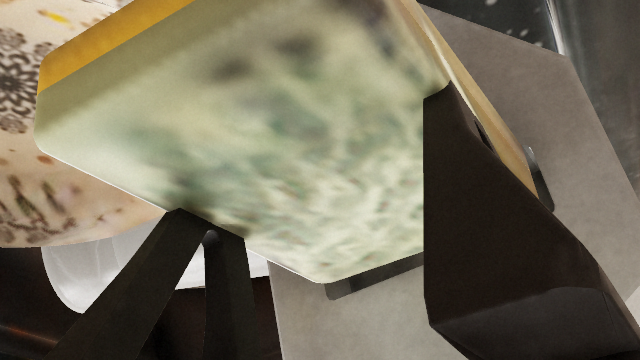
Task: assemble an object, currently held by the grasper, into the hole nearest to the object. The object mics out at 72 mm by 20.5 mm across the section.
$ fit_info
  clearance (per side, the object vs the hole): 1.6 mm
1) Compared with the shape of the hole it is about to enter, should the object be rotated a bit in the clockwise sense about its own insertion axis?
No

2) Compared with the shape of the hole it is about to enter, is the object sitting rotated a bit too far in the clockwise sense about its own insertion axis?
Yes

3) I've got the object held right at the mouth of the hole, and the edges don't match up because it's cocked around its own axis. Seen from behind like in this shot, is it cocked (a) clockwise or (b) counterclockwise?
a
